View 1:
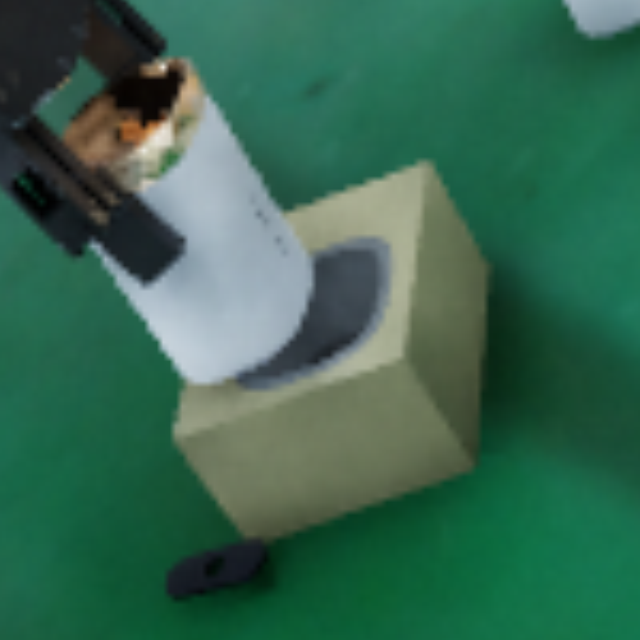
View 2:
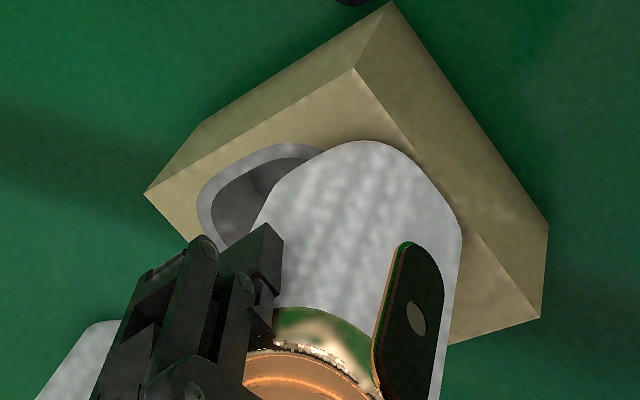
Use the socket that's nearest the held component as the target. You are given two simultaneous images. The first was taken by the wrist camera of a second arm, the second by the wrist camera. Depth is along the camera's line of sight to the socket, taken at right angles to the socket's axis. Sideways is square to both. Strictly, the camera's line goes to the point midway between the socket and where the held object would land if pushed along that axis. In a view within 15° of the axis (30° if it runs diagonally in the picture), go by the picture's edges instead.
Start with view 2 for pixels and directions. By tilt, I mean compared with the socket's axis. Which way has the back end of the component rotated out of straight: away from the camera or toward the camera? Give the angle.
Toward the camera, 2°

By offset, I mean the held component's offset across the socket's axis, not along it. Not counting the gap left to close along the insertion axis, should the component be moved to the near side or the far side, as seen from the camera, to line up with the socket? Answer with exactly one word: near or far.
far

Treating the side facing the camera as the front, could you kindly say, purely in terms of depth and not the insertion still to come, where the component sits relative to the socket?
In front of it

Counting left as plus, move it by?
15.6 mm

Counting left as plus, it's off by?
-15.6 mm

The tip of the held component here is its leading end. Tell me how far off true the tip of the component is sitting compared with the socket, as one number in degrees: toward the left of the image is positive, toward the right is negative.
2°

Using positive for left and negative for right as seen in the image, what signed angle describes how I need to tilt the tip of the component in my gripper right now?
-2°
